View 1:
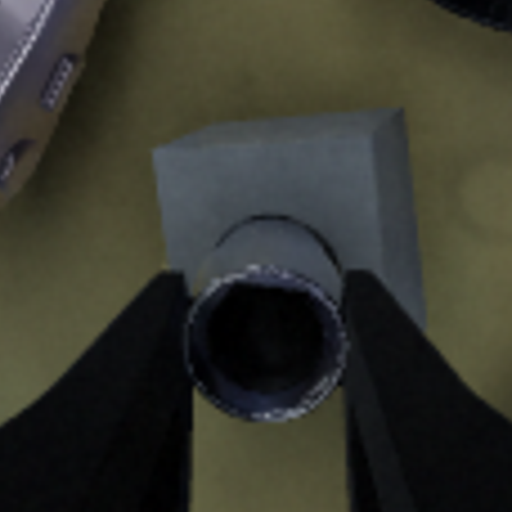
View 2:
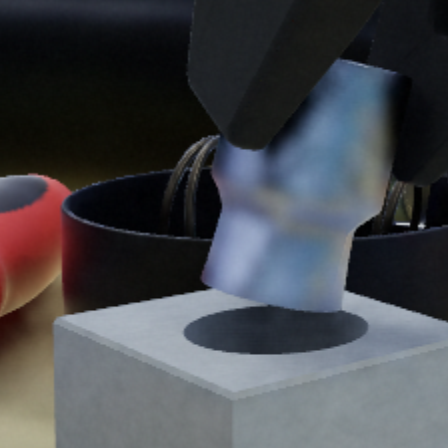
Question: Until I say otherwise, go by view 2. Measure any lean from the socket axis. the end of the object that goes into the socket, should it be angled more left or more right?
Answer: right
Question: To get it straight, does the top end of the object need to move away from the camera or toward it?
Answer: Toward
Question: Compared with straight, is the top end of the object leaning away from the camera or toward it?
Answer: Away
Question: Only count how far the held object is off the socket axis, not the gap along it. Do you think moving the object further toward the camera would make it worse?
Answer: No
